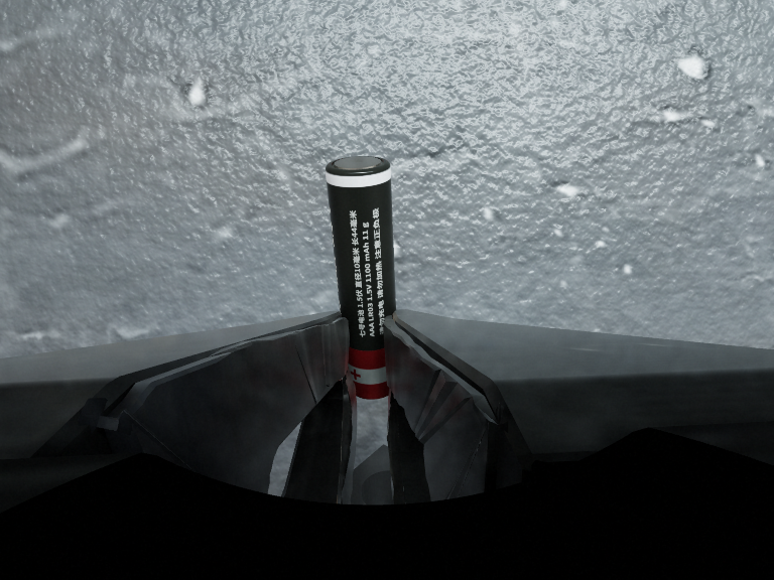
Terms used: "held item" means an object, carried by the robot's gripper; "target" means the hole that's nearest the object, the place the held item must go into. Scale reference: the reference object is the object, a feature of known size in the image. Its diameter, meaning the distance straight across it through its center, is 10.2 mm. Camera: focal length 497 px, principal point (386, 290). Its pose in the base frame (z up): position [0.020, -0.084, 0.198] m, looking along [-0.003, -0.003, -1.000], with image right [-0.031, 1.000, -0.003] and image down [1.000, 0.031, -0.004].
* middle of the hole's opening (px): (388, 490)
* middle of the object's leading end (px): (373, 388)
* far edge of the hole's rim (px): (386, 470)
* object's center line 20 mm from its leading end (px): (367, 300)
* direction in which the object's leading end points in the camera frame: [0.04, 0.88, 0.47]
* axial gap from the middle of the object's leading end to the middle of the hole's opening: 28 mm
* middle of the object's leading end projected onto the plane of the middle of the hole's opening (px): (380, 497)
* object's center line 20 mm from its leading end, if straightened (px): (368, 294)
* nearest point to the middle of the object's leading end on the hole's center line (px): (382, 382)
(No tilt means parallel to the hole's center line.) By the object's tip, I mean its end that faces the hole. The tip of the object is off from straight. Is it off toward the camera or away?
away
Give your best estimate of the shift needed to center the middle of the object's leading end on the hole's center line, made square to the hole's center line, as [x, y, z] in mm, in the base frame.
[-0.9, 1.7, -1.9]
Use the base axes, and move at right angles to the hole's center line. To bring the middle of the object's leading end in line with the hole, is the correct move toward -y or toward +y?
+y
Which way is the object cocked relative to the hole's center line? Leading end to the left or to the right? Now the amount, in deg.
0°
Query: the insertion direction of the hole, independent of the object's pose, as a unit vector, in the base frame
[0.93, 0.07, -0.37]
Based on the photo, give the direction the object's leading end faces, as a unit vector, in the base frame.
[0.88, 0.07, -0.47]
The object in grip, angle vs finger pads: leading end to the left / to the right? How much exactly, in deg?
0°
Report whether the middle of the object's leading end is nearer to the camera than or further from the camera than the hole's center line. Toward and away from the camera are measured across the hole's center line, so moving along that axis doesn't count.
nearer
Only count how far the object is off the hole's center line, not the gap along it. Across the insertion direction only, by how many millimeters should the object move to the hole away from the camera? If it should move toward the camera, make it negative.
+2 mm
